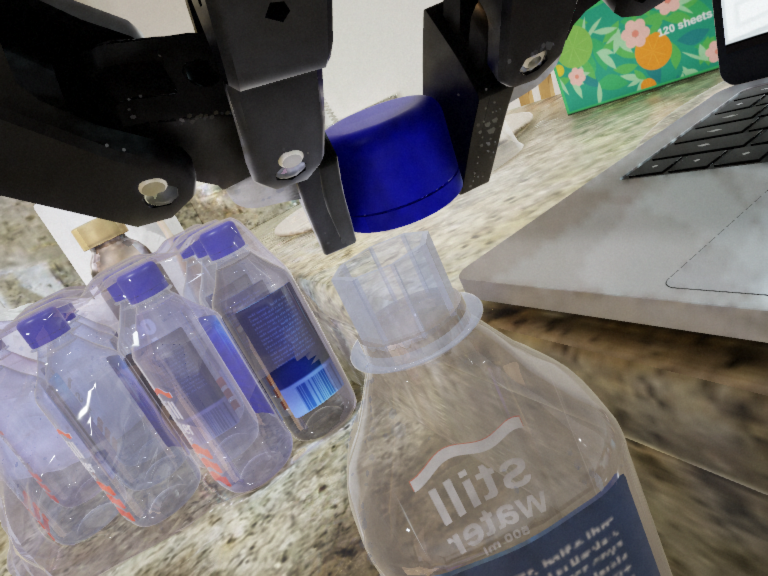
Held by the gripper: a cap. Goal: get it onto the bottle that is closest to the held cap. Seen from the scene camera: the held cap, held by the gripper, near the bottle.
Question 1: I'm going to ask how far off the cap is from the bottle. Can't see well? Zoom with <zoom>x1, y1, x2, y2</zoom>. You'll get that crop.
<zoom>300, 120, 530, 350</zoom>
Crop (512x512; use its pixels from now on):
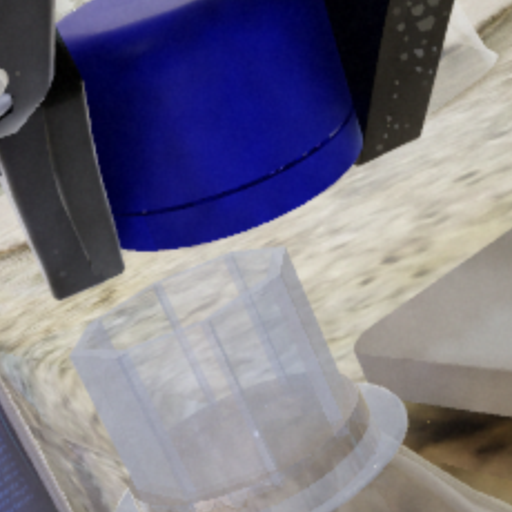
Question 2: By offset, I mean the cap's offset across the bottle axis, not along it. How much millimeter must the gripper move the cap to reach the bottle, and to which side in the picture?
9.4 mm to the left
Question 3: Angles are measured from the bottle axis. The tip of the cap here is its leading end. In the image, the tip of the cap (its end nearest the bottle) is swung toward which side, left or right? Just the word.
left
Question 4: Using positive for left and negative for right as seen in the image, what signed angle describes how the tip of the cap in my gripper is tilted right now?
4°
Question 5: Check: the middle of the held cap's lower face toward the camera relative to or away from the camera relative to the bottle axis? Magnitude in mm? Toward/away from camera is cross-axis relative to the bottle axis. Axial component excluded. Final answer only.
10.1 mm away
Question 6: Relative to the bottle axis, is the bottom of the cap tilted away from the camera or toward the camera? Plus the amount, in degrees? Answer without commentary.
10° away
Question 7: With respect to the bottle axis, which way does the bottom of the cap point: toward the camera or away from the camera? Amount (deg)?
10° away
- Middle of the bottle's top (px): (178, 300)
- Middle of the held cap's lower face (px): (227, 182)
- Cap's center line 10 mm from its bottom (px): (195, 93)
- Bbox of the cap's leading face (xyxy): [96, 121, 364, 253]
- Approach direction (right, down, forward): [0.41, 0.86, 0.30]
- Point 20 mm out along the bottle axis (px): (89, 111)
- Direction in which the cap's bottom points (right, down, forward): [0.33, 0.82, 0.47]
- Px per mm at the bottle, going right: 10.2
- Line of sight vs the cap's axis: 70°
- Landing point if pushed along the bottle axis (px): (252, 241)
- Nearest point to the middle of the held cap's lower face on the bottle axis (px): (149, 238)
